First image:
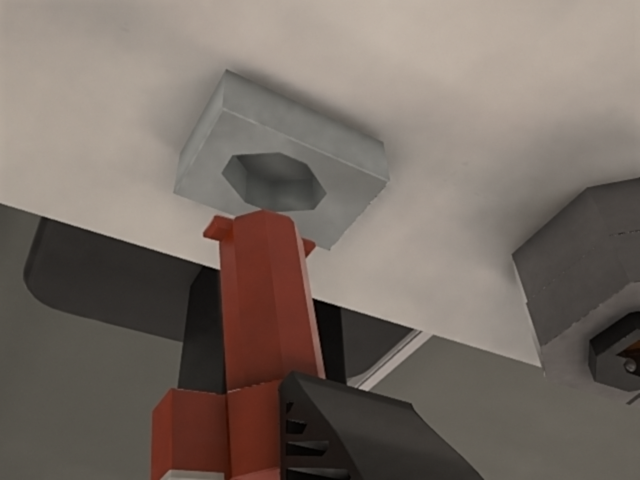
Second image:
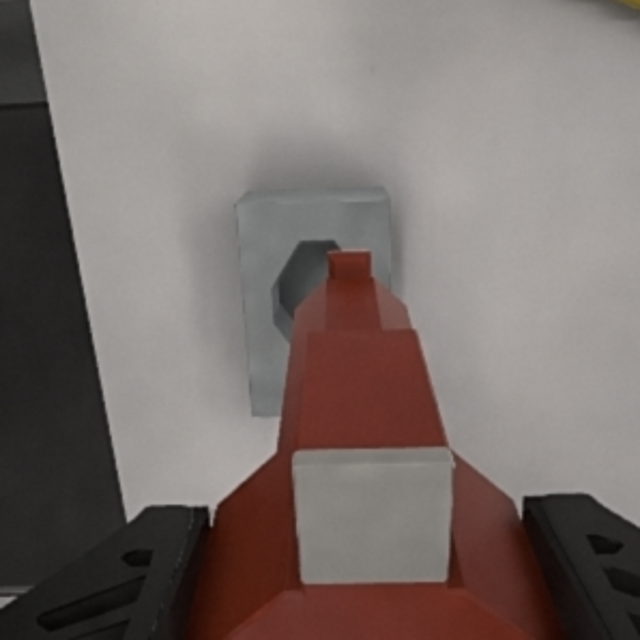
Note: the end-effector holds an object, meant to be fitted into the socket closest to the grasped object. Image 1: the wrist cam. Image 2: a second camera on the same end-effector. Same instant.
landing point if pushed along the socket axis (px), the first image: (262, 158)
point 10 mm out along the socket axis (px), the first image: (274, 206)
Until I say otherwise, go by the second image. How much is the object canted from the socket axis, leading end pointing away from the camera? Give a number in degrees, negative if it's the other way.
-7
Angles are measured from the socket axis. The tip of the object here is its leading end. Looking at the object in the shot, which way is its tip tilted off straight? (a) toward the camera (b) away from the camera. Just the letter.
a
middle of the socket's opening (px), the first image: (275, 183)
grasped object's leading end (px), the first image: (260, 233)
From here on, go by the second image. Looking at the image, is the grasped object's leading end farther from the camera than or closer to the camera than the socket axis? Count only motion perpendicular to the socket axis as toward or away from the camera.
closer
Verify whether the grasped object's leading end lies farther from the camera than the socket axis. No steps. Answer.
no
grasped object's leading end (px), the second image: (350, 319)
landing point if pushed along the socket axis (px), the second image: (347, 272)
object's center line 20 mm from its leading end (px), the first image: (267, 296)
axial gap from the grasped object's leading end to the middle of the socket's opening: 30.3 mm
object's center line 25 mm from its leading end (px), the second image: (355, 401)
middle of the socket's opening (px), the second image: (319, 304)
